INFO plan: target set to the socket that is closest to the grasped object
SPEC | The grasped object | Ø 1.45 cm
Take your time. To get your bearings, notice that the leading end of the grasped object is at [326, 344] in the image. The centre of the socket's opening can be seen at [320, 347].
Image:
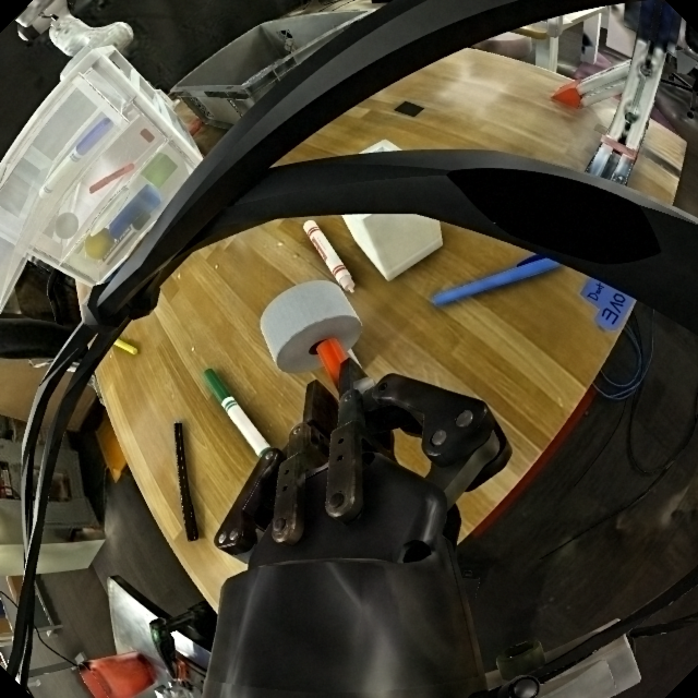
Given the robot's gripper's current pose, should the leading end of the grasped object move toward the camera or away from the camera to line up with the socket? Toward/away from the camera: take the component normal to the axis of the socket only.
Away
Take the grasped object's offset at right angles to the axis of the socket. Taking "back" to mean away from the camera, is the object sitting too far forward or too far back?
too far forward
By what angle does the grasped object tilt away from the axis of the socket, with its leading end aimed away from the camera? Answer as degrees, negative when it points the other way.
-4
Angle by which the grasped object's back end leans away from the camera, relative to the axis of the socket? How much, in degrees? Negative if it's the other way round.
4
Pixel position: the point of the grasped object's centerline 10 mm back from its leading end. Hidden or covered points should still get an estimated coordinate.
[333, 357]
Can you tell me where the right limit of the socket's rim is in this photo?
[331, 341]
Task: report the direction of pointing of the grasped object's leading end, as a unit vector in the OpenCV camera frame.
[-0.45, -0.83, 0.34]
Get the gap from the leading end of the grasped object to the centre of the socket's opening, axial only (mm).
3.6
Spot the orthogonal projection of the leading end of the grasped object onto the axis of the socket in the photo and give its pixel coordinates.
[322, 351]
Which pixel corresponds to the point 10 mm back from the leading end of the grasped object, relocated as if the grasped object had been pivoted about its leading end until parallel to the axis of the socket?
[333, 357]
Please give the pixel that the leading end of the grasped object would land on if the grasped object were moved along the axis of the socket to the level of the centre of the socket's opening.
[324, 340]
